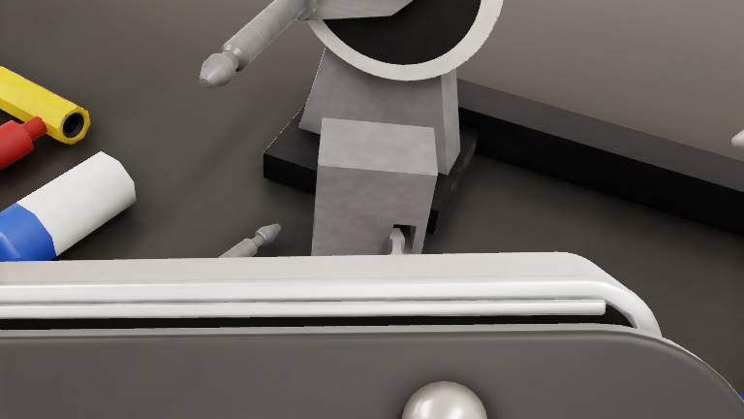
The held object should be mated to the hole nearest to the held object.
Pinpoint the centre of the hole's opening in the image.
(402, 238)
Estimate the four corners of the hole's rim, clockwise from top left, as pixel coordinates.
(393, 224), (416, 225), (411, 253), (389, 251)
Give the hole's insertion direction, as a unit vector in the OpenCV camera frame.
[0.01, -0.66, 0.75]
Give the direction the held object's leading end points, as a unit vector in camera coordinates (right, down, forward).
[0.02, -0.65, 0.76]
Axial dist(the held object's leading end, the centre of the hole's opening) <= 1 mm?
Yes
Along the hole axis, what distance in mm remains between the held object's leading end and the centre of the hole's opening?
1 mm
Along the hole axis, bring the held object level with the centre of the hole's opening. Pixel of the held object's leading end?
(395, 234)
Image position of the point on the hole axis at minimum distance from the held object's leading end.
(402, 240)
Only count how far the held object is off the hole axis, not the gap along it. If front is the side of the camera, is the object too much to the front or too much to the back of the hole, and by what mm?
Too much to the front, 2 mm.
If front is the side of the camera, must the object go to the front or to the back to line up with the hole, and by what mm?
To the back, 2 mm.
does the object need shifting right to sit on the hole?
yes
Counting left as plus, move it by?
-2 mm
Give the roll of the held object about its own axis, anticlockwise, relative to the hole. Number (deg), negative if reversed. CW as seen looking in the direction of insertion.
4
